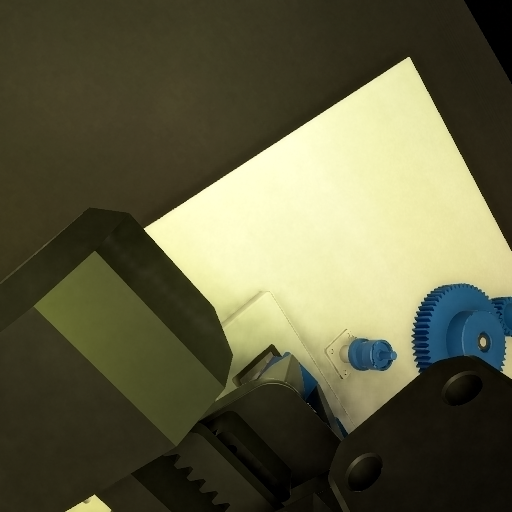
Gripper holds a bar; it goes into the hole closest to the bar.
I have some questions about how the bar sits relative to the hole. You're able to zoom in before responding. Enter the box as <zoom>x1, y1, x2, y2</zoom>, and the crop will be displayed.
<zoom>190, 330, 310, 450</zoom>
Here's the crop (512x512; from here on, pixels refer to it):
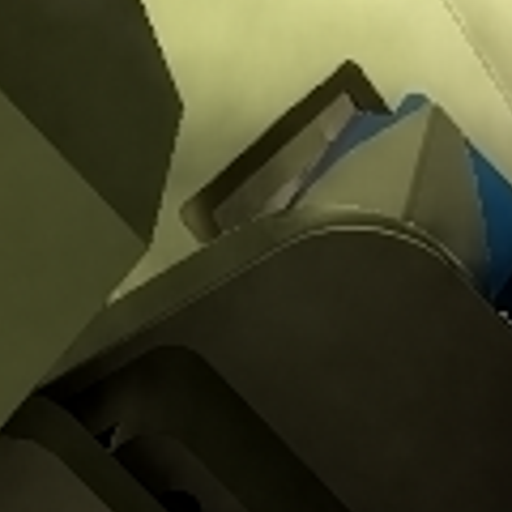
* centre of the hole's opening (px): (300, 179)
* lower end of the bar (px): (321, 212)
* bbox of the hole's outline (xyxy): [209, 87, 386, 275]
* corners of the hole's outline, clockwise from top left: (209, 213), (347, 87), (386, 148), (250, 275)
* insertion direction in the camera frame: [-0.50, 0.12, 0.86]
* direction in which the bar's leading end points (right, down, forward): [-0.50, 0.12, 0.86]

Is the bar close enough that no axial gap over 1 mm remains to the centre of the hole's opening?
no
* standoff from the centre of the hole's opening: 13.0 mm
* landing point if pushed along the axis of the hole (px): (252, 204)

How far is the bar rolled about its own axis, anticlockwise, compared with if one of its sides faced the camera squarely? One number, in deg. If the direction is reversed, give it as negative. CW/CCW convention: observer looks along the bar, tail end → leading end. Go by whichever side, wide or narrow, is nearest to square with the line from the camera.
-33

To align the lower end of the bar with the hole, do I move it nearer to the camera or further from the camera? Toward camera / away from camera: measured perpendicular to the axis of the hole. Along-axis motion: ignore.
further

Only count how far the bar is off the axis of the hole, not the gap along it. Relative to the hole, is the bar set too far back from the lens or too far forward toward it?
Too far forward toward the lens, 5.0 mm.

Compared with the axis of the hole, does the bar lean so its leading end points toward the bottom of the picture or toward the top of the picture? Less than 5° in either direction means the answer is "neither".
neither

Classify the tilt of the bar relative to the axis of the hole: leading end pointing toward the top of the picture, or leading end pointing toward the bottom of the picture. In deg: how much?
0°

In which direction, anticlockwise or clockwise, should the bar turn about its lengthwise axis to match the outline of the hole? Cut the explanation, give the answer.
clockwise
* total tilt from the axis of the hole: 0°
